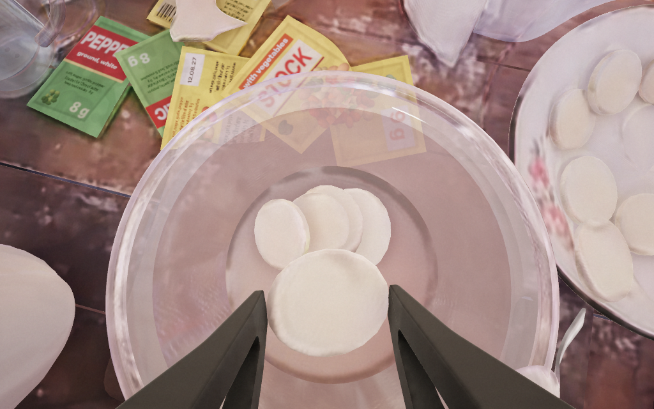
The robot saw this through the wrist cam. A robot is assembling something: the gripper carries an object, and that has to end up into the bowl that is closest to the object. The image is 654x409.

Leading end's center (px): (327, 300)
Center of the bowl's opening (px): (329, 276)
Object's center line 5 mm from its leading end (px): (327, 305)
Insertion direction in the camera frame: [0.02, 0.16, 0.99]
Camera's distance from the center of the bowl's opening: 12.4 cm
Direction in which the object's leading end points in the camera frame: [0.01, -0.04, 1.00]
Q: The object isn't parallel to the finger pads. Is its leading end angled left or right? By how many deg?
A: Right, 2 degrees
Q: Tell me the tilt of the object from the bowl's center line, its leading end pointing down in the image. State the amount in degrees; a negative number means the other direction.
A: -11
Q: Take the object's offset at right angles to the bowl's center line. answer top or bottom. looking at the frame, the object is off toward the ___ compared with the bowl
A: bottom
